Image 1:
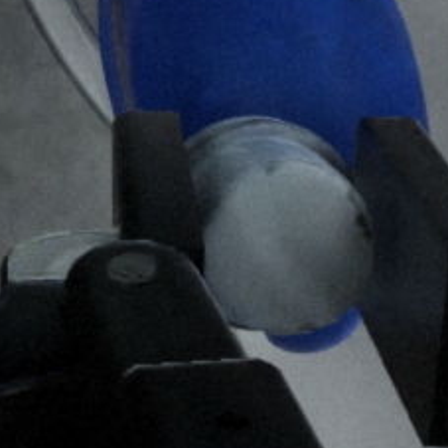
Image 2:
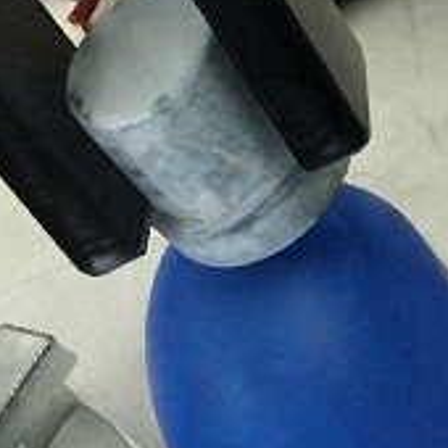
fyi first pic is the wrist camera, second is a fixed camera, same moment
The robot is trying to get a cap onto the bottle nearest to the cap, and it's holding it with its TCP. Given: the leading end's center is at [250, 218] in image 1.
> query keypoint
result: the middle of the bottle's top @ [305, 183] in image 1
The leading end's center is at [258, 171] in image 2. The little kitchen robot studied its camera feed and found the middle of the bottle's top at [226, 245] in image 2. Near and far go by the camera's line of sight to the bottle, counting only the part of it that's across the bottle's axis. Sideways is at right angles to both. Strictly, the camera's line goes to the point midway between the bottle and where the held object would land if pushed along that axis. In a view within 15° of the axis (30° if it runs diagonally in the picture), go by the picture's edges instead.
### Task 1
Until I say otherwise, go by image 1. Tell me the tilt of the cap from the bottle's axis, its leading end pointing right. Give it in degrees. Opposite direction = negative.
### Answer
-7
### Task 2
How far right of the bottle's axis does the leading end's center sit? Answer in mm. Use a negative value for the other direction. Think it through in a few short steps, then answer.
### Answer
Leading end at [250, 218], bottle at [305, 183]
Gap along the axis ≈ 5.8 mm
Pushed straight on, it lands at [245, 206]
Its miss has a component of 63.8 px left
Scale that way ≈ 7.89 px/mm
Offset = 63.8 / 7.89 = 8.1 mm
Answer: -8.1
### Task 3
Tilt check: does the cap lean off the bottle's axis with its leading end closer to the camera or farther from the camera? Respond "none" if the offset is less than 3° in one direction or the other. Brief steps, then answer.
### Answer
Leading end at [250, 218]
20 mm back along its center line: [281, 242]
If it were straight, that would be at [267, 264]
The difference has a component of 13.3 px closer to the camera
At about 8.77 px/mm, that's 13.3 / 8.77 = 1.5 mm
Its back end leans asin(1.5 / 20) = 4° that way, so its leading end points farther from the camera
Answer: Farther
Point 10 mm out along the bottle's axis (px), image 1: [316, 202]
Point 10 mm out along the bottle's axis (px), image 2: [184, 191]
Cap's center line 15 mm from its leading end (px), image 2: [186, 99]
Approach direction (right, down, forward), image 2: [0.43, 0.65, 0.63]
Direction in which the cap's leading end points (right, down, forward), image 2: [0.48, 0.53, 0.70]
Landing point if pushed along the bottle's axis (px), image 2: [281, 202]
